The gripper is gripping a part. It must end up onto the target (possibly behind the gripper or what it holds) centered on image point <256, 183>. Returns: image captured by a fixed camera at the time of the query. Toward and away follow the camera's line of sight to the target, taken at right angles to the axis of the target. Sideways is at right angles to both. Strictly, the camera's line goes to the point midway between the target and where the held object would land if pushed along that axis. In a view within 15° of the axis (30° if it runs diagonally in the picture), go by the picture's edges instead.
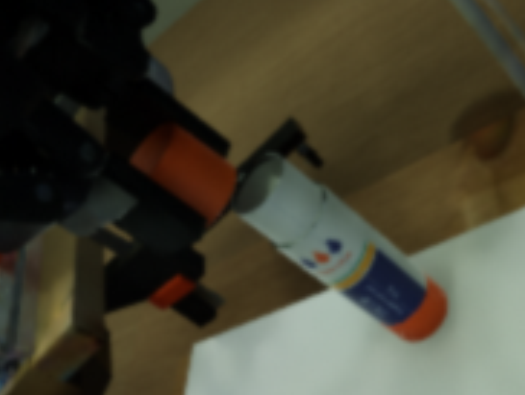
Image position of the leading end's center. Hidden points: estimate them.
(207, 199)
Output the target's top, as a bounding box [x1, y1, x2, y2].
[231, 153, 283, 214]
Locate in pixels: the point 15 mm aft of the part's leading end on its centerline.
(171, 174)
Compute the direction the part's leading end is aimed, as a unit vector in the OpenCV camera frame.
[0.73, 0.47, 0.50]
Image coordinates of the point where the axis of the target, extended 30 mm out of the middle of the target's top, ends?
(187, 131)
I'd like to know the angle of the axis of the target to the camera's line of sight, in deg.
61.4°
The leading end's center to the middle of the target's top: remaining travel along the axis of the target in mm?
10.3 mm
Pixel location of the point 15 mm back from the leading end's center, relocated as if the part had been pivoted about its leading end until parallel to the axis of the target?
(172, 174)
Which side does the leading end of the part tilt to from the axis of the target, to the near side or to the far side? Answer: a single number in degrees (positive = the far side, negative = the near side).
-2.0
